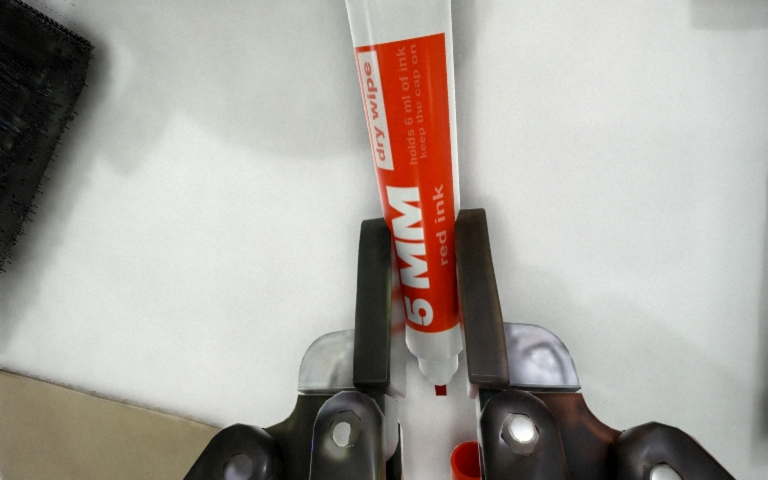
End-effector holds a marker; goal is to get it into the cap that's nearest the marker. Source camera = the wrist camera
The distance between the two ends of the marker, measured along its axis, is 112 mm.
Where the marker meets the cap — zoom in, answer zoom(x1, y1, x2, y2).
zoom(350, 260, 570, 480)
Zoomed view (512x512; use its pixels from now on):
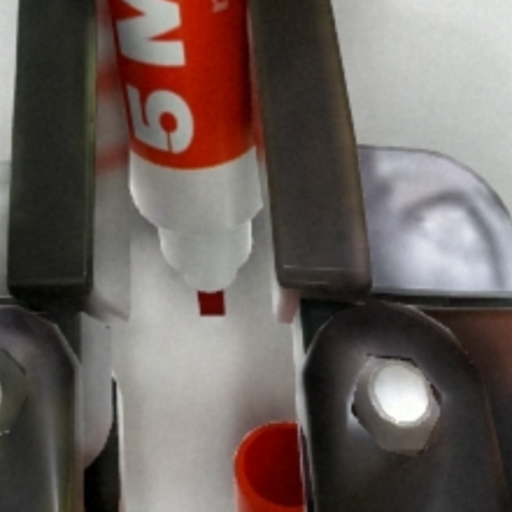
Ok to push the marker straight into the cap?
No. Swing the marker's rear end 10 degrees away from the viewer, pivoting on its leading end. Shift the marker 6.9 mm to the right and 2.2 mm toward the viewer. Then guide it straight in.
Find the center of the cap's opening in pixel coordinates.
(288, 465)
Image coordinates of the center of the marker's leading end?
(212, 306)
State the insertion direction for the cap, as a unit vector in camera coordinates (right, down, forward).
[0.17, 0.93, 0.32]
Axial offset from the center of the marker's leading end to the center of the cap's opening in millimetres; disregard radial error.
25.8 mm
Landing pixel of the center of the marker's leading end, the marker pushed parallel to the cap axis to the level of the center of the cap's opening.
(235, 454)
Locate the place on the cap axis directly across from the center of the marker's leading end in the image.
(268, 313)
